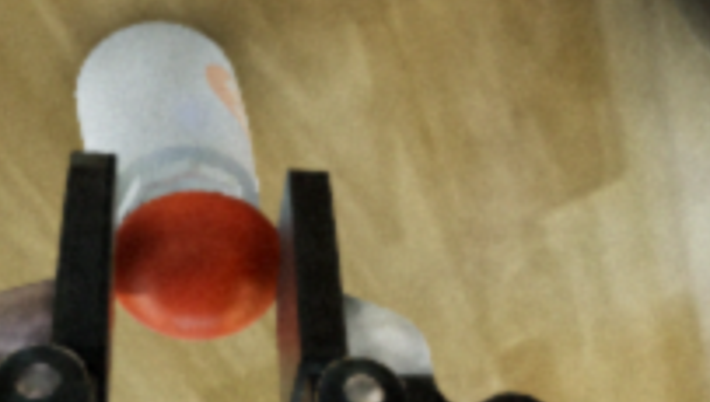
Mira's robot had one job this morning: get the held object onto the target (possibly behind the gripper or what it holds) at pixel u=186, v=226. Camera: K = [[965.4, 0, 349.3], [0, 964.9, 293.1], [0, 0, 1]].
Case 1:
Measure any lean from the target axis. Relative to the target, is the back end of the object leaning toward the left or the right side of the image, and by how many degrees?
Toward the left side, 7 degrees

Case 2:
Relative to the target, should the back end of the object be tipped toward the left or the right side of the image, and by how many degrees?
Toward the right side, 7 degrees

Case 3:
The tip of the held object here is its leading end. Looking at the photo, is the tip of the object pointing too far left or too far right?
It's pointing too far right.

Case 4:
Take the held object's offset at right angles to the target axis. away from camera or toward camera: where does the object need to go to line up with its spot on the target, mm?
away from camera, 1.6 mm

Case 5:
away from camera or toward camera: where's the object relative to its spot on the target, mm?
toward camera, 1.6 mm

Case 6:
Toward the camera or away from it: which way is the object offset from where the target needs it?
Toward
